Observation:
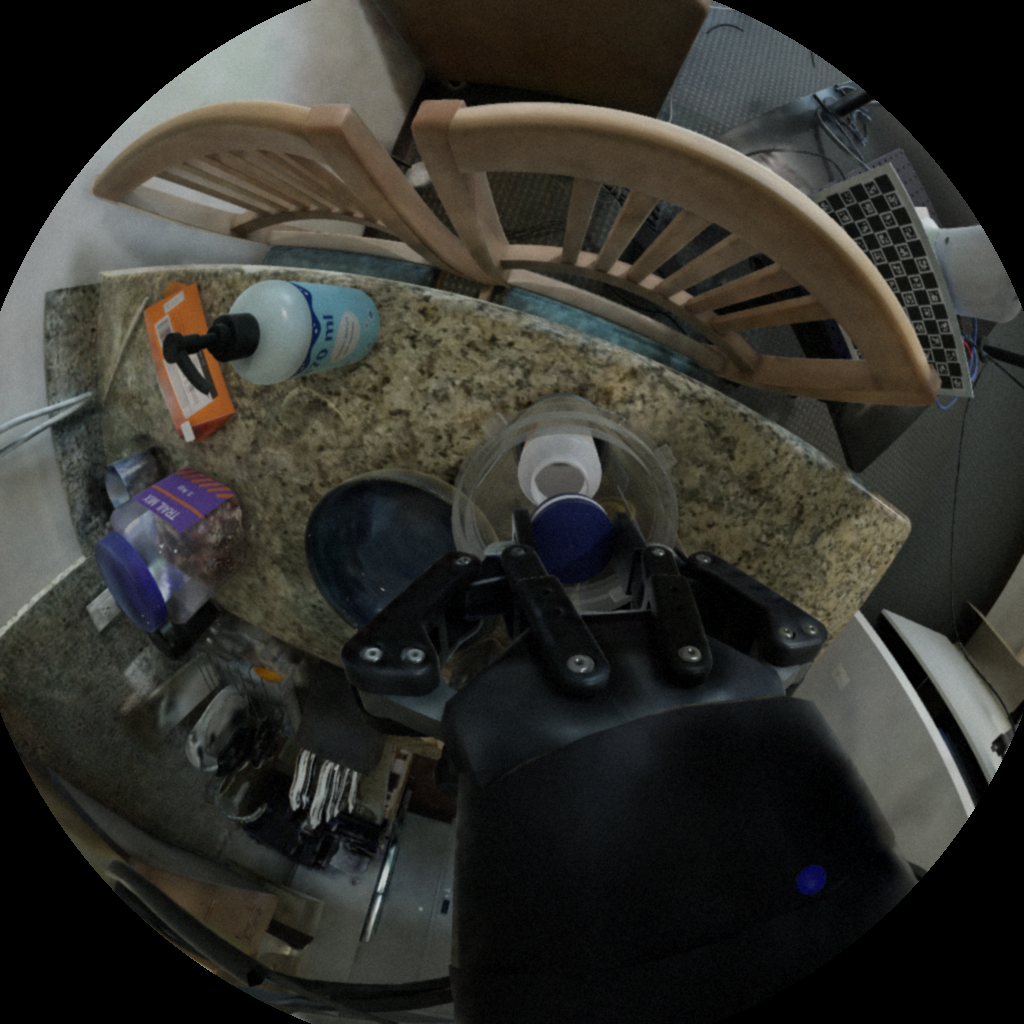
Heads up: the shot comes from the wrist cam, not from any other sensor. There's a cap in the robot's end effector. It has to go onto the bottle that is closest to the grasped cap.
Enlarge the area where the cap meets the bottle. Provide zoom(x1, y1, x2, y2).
zoom(480, 410, 650, 580)
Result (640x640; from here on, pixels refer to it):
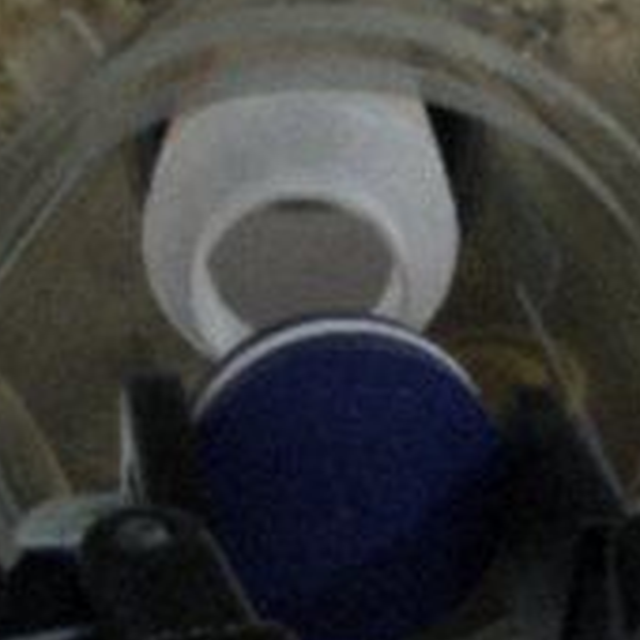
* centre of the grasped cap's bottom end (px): (332, 467)
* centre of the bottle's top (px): (300, 294)
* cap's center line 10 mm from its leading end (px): (345, 496)
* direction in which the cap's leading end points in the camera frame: [-0.01, -0.29, 0.96]
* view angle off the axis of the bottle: 23°
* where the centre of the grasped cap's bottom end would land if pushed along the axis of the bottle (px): (327, 343)
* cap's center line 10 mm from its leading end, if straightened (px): (333, 509)
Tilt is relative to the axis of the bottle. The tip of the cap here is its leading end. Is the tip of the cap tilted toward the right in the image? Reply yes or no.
no
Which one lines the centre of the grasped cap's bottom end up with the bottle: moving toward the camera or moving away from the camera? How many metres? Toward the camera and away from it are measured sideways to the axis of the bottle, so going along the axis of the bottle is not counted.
toward, 0.0080 m
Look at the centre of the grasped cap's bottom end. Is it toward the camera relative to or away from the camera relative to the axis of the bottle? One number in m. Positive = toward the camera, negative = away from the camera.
-0.0080
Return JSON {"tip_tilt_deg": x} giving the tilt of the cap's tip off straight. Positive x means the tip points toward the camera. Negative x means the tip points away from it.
{"tip_tilt_deg": -10}
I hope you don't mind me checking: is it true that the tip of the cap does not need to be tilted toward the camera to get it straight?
No
